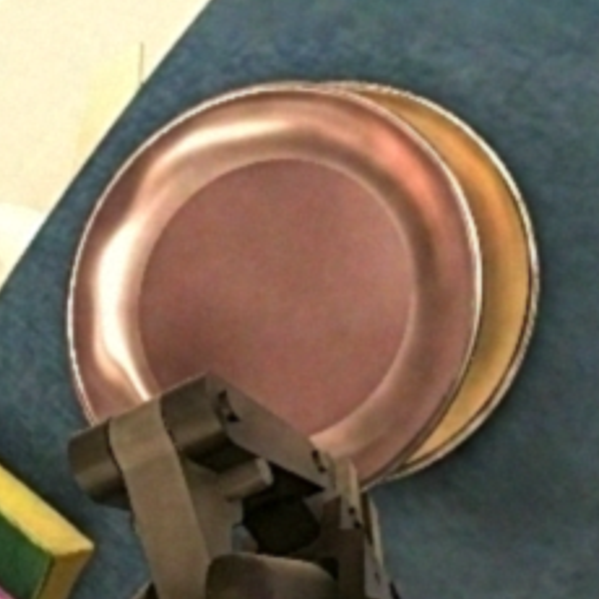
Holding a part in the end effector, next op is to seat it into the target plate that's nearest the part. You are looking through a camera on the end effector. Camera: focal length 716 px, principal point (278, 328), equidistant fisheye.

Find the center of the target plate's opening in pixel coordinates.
(321, 275)
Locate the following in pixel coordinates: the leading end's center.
(266, 297)
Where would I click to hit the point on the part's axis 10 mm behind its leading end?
(254, 290)
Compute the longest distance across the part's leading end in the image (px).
343
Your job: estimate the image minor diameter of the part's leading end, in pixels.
313
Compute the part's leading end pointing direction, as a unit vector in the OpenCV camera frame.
[0.35, 0.16, 0.92]
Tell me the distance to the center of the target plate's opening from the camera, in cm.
23.4 cm
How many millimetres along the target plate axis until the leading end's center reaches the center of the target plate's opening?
Hard to tell at this size: about 0 to 16 mm. A closer look would help.
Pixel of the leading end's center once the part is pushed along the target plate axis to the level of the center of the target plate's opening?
(274, 301)
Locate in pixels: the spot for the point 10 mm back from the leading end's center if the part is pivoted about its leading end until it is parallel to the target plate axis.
(255, 291)
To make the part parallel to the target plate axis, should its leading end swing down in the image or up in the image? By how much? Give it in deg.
3 degrees up
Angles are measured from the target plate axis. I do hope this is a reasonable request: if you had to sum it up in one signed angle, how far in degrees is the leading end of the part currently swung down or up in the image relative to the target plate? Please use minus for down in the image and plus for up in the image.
-3°
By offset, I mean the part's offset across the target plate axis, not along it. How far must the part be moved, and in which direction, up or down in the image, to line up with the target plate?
7.8 mm up
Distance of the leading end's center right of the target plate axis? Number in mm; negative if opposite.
-16.2
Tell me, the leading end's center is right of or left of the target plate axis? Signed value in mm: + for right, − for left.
-16.2
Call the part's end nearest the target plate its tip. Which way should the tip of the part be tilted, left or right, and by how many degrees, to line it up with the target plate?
Left, 3 degrees
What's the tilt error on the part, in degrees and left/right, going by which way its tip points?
3° right
